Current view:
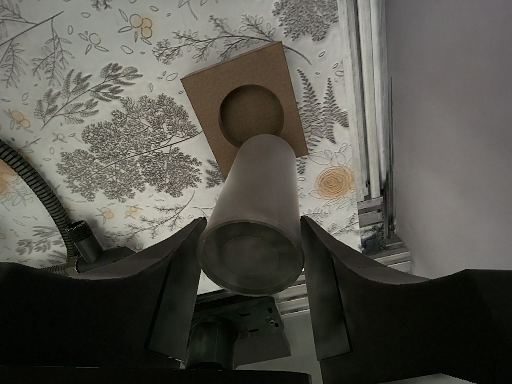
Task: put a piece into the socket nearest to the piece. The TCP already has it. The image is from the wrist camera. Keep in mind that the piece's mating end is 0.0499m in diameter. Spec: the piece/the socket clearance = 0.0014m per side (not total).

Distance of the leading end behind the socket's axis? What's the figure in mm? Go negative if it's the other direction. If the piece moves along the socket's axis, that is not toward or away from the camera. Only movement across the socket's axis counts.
35.1
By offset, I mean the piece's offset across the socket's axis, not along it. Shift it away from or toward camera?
Toward
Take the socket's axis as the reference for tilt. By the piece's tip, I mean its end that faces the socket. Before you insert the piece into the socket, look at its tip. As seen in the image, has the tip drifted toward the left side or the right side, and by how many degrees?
The right side, 8 degrees
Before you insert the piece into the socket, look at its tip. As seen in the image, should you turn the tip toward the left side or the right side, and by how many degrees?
The left side, 8 degrees
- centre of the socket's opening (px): (251, 119)
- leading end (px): (266, 162)
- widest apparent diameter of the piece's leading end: 59 px
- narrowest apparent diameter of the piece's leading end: 53 px
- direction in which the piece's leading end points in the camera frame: [0.10, -0.51, 0.85]
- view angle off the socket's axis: 15°
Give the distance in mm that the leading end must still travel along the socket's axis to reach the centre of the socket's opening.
Unclear from this far: about 0 to 20 mm. A closer look would help.
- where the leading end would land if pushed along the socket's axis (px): (265, 158)
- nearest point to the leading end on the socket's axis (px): (251, 122)
